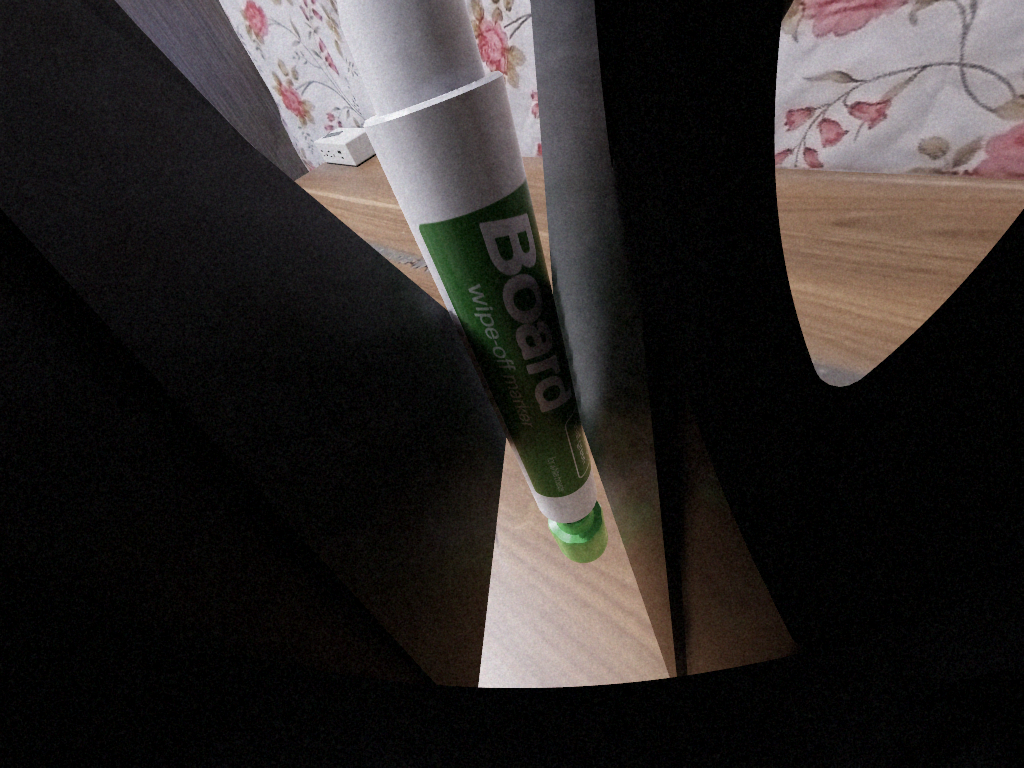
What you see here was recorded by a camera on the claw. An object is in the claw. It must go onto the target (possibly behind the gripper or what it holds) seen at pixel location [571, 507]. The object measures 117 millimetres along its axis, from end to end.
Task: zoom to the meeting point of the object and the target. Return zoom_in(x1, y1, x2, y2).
zoom_in(500, 440, 640, 580)
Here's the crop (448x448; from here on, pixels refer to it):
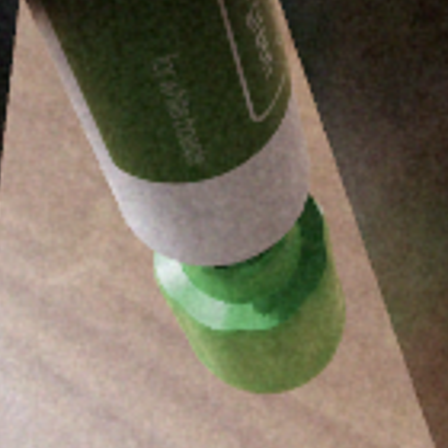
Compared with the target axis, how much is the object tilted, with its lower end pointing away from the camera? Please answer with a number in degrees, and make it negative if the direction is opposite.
-8
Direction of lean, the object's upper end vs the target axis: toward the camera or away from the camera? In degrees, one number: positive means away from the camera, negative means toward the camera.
+8
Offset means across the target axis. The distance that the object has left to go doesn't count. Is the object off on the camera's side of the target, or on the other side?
the other side
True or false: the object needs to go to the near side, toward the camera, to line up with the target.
True
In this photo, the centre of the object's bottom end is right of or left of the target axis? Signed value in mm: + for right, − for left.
0
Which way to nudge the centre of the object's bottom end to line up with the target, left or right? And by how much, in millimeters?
0 mm
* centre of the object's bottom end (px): (212, 175)
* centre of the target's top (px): (228, 216)
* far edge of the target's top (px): (209, 162)
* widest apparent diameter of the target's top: 120 px
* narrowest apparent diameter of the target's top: 116 px
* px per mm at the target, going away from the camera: 11.1
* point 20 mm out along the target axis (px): (194, 123)
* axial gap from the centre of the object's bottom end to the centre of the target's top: 5 mm
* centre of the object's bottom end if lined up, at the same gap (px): (221, 197)
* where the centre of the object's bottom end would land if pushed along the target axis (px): (220, 195)
